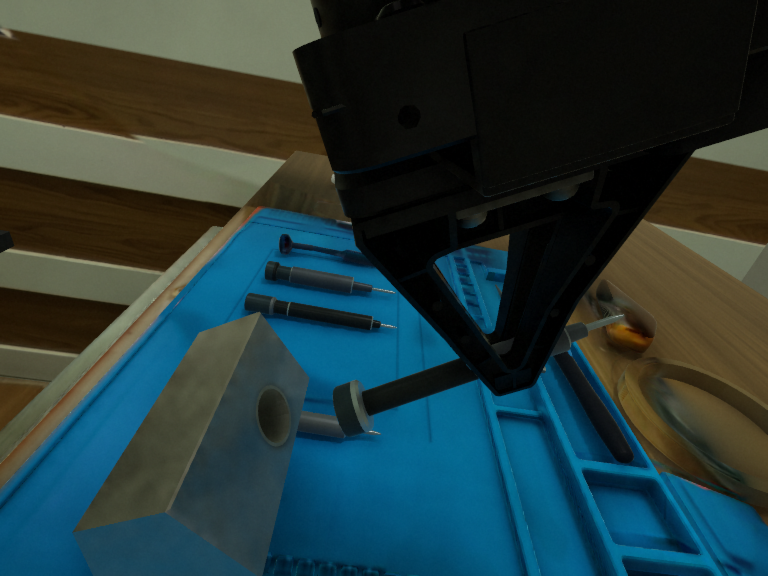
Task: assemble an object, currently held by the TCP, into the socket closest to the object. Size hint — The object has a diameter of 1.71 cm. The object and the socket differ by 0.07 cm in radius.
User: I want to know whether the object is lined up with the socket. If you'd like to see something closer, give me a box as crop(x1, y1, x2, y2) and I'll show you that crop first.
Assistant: crop(200, 226, 550, 576)
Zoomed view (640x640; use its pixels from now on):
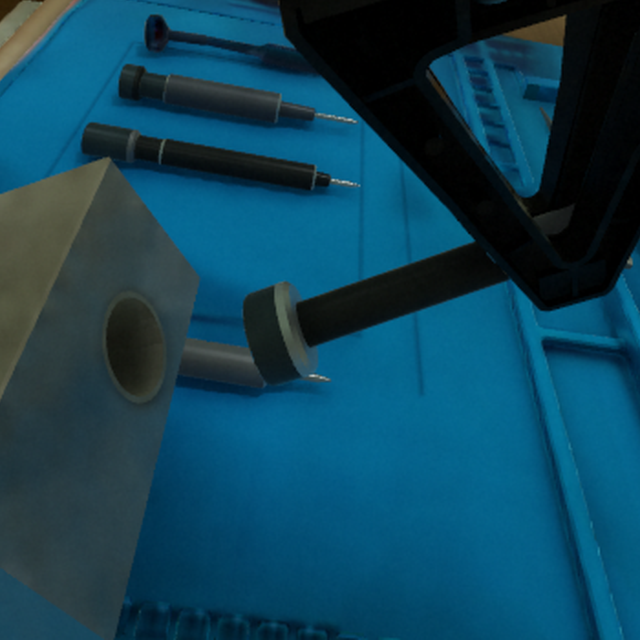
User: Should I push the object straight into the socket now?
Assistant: Not yet. Swing the object's back end 4° down in the image and 10° toward the camera, pivoting on its leading end. Move the object 4.8 mm up in the image and 1.3 mm toward the camera. Then guide it straight in.
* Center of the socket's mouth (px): (136, 345)
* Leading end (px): (257, 340)
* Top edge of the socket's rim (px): (128, 297)
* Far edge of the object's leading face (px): (268, 337)
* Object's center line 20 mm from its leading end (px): (360, 305)
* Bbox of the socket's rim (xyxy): [106, 297, 163, 396]
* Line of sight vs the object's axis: 76°
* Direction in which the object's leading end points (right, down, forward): [-0.94, 0.34, 0.04]
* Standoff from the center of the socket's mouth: 24.2 mm
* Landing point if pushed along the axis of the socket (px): (144, 370)
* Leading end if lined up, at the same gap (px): (249, 314)
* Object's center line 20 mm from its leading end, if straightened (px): (359, 314)
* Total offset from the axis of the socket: 5.0 mm
